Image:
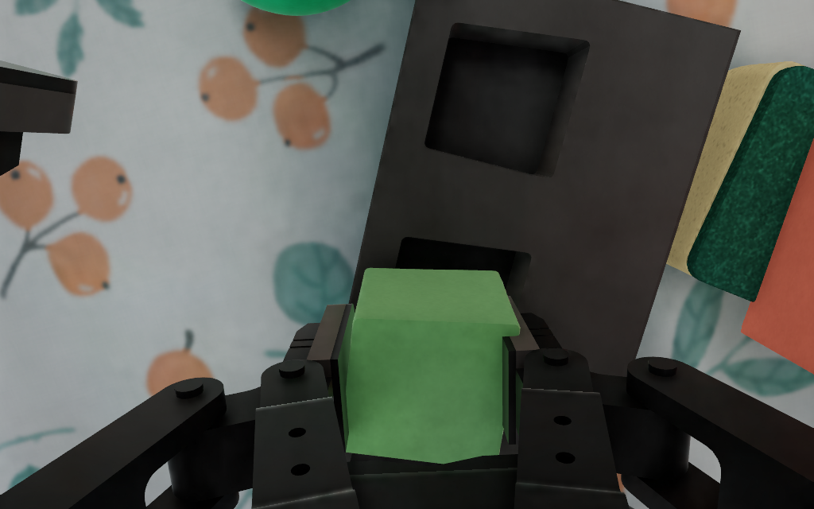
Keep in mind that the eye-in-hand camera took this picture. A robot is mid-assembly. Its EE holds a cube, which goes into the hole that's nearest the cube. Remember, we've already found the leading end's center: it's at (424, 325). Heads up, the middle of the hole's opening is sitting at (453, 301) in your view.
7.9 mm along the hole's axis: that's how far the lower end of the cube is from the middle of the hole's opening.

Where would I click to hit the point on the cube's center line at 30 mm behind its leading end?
(429, 373)
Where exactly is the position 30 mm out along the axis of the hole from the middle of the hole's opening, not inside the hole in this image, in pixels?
(461, 333)
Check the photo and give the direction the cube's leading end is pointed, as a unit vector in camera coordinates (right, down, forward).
[-0.01, -0.26, 0.96]
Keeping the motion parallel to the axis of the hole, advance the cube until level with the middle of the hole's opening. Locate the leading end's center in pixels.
(423, 317)
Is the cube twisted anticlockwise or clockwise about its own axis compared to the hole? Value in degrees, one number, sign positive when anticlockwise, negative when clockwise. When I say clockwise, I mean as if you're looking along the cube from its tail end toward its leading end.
6
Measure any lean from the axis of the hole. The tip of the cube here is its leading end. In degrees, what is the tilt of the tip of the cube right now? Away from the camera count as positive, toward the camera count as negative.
-5°
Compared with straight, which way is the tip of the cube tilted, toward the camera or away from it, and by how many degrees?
Toward the camera, 5°
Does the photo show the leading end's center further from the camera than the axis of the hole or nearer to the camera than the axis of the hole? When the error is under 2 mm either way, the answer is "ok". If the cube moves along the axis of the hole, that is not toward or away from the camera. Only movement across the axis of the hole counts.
Further
